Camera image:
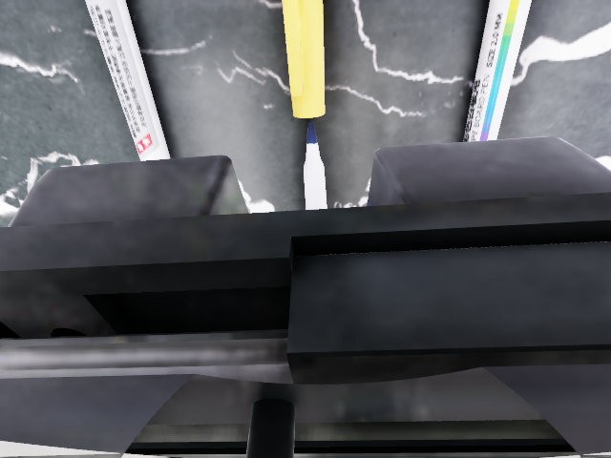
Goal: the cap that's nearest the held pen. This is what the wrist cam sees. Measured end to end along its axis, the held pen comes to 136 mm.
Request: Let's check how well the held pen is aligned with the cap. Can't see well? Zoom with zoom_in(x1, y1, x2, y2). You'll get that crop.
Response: zoom_in(240, 100, 350, 210)
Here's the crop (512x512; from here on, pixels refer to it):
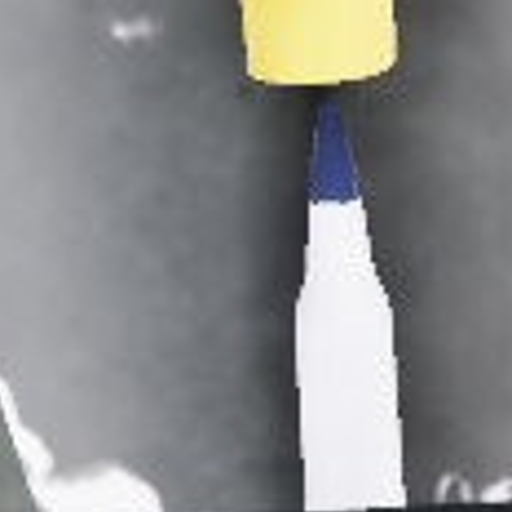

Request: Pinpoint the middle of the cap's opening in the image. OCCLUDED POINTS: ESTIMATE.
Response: [321, 67]

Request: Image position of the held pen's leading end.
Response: [328, 101]

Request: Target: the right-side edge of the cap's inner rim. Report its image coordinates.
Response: [384, 62]

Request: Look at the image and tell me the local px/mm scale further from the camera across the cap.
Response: 2.9

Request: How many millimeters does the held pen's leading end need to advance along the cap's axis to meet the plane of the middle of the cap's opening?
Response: 3.4 mm

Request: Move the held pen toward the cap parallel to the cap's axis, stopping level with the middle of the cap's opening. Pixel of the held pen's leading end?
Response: [325, 55]

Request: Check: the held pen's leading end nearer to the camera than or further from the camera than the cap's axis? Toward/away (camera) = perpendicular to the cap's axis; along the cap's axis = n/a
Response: further

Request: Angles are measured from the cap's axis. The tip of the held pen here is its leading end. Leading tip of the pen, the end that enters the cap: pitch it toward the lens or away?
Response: Toward the lens

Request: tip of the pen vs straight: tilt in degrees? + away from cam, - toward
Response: +6°
